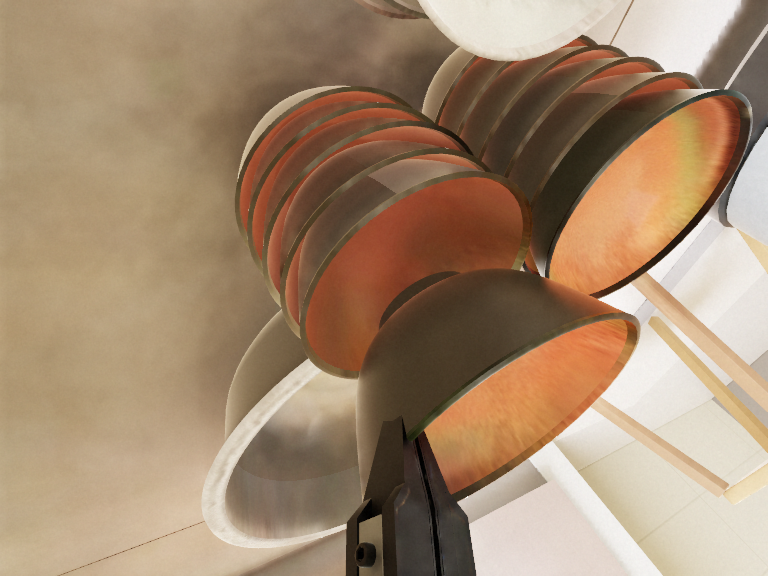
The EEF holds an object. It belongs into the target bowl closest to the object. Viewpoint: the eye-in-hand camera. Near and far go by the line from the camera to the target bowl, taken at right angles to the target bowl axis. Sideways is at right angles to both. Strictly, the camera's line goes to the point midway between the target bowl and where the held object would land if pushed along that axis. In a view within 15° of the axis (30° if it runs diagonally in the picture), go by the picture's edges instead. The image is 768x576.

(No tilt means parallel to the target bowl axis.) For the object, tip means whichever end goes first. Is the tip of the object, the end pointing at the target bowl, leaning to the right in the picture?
Yes
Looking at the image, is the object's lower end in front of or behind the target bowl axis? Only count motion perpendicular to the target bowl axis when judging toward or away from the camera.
behind
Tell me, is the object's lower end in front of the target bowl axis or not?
no
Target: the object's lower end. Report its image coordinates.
x=426, y=311
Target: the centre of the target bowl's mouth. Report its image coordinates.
x=425, y=291
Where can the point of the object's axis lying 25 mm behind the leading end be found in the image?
x=454, y=350
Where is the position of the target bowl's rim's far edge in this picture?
x=461, y=337
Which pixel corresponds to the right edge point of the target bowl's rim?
x=526, y=211
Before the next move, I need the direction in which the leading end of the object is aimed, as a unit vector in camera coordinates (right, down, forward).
[-0.44, -0.66, 0.61]
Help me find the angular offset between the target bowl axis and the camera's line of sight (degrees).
56
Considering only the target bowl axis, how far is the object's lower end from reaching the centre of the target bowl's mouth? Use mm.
5 mm
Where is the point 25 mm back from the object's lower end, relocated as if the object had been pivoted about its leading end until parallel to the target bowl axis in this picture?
x=456, y=349
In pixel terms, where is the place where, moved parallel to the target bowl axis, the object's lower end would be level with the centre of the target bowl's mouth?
x=420, y=303
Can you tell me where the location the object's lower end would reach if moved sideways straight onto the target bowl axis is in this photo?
x=431, y=299
